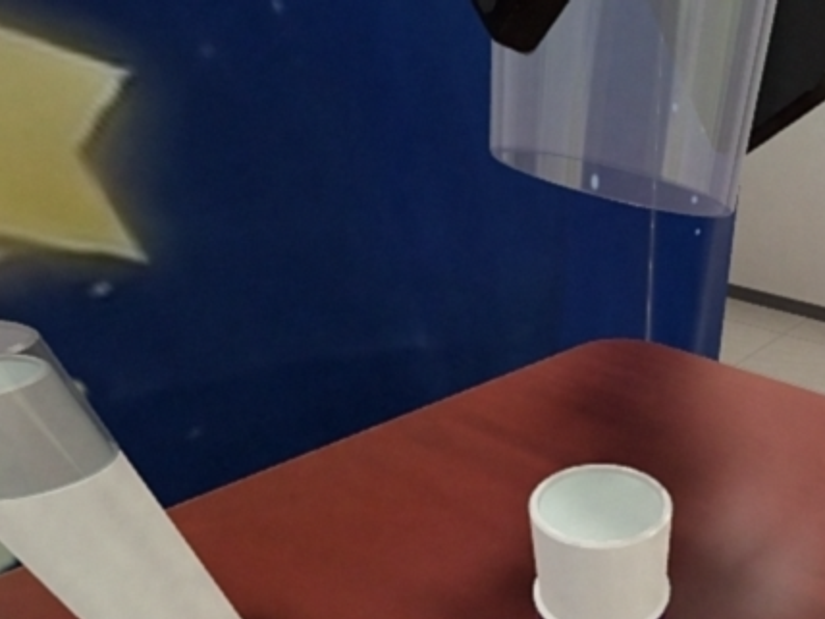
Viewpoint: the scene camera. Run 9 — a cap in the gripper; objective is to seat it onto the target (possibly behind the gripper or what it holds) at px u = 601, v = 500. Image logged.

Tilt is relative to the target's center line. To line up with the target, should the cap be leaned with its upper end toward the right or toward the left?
Its upper end should be leaned toward the left.
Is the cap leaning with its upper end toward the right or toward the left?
Its upper end is leaning toward the right.
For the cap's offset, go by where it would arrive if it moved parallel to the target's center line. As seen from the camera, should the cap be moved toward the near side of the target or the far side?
far
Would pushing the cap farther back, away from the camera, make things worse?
No
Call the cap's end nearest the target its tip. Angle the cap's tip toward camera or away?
away
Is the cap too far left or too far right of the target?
right
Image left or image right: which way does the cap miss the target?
Image right
